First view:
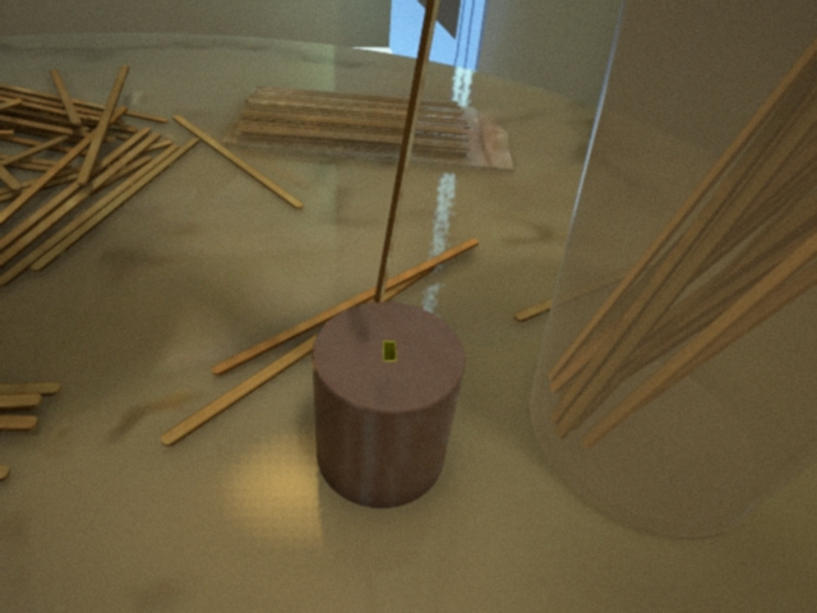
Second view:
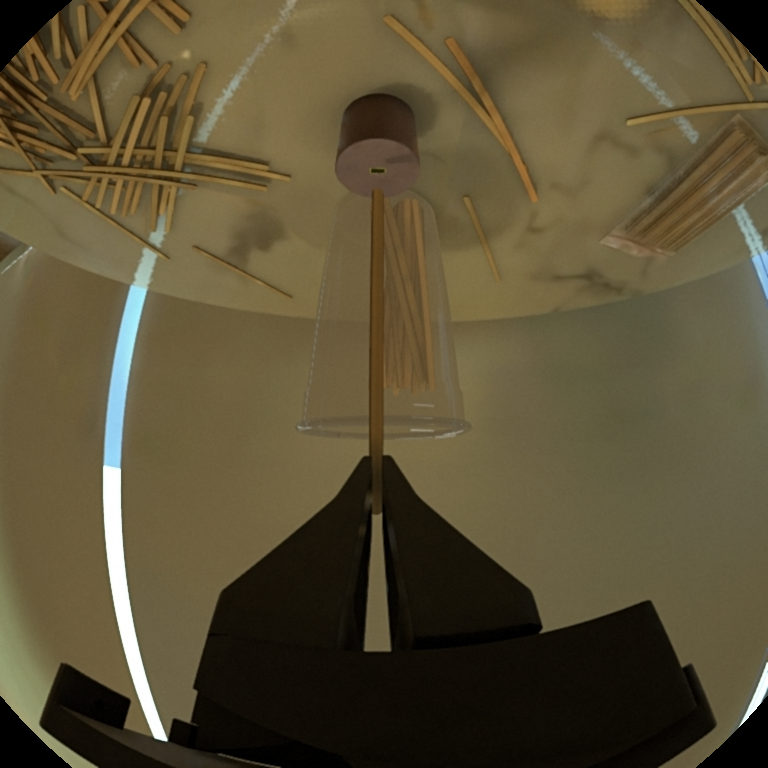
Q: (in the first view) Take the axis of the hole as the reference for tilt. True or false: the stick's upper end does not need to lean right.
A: true
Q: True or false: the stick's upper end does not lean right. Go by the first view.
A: false
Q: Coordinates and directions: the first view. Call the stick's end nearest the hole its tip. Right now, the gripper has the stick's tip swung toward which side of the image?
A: Left
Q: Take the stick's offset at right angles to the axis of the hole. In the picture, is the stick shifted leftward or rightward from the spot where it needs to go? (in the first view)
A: It's shifted leftward.
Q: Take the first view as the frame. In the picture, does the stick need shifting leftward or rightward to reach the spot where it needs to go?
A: It needs shifting rightward.
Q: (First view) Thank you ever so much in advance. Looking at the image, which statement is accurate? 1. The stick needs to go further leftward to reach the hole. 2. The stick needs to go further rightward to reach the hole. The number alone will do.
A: 2
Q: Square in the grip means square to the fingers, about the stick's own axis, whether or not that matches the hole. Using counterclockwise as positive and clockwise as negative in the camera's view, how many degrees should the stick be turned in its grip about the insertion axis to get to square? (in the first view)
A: +19°
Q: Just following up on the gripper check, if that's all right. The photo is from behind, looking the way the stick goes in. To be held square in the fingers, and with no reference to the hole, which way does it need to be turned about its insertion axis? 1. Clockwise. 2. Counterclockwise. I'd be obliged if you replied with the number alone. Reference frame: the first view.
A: 2
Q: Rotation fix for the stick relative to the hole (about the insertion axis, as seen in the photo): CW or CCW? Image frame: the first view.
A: CCW
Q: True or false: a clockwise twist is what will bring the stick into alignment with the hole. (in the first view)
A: False
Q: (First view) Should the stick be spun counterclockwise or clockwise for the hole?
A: Counterclockwise
